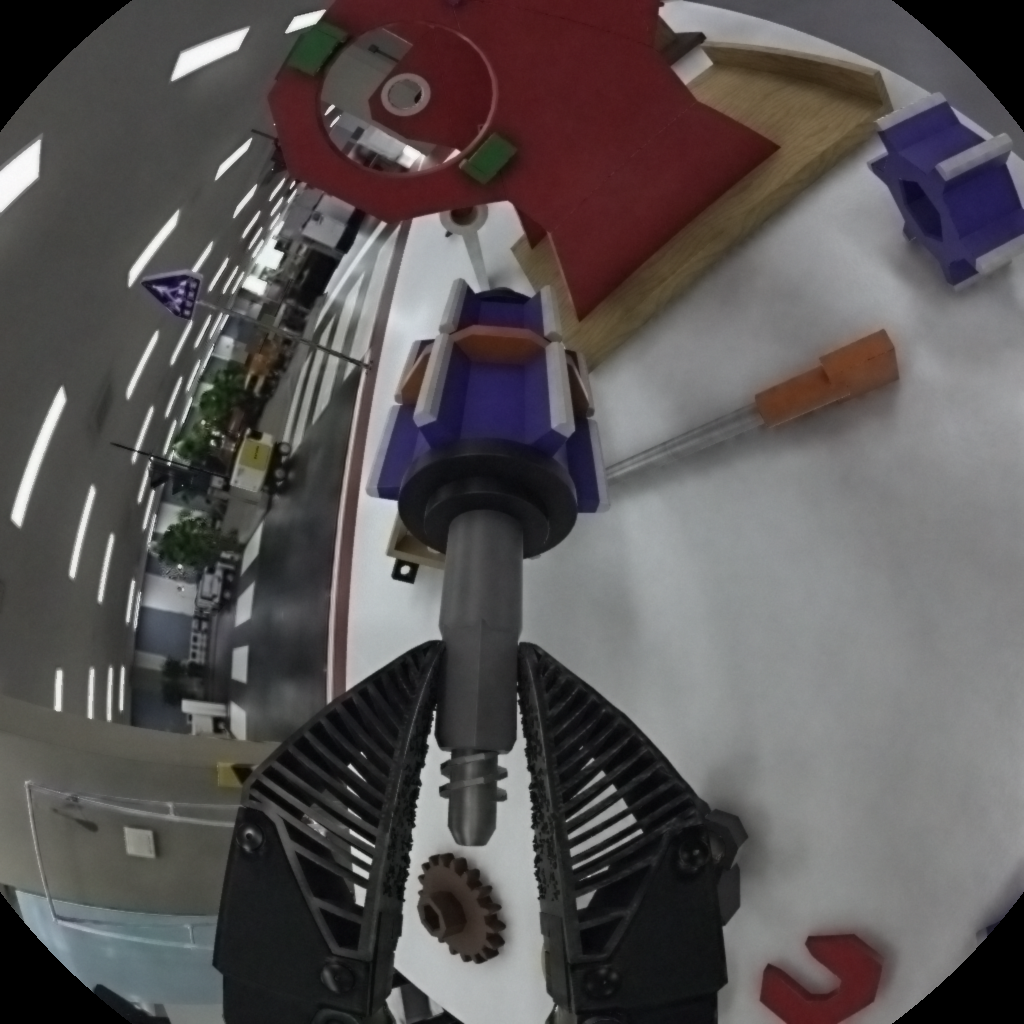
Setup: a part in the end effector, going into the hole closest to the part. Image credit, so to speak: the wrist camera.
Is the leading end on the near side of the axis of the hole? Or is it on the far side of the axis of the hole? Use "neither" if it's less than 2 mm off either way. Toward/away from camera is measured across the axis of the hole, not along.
neither
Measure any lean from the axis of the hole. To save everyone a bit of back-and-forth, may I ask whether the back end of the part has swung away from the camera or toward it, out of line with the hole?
Toward
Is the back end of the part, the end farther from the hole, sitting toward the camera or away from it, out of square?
Toward the camera
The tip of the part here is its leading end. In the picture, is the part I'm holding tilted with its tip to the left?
No
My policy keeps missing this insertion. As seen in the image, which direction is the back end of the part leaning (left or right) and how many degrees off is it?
Left, 11 degrees
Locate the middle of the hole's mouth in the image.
(463, 213)
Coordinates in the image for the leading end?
(502, 302)
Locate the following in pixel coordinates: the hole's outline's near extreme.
(459, 203)
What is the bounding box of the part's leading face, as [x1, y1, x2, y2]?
[484, 285, 520, 317]
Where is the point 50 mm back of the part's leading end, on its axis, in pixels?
(498, 354)
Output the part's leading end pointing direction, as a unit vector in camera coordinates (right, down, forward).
[0.02, -0.80, 0.60]
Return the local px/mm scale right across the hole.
1.3
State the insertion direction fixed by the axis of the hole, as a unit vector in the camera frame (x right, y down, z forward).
[-0.21, -0.81, 0.54]
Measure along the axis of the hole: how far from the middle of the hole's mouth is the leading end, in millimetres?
Unclear from this far: about 127 to 165 mm. A closer look would settle it.
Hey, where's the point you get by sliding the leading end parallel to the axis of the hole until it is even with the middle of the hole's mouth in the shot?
(463, 213)
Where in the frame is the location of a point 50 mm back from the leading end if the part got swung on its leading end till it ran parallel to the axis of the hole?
(525, 358)
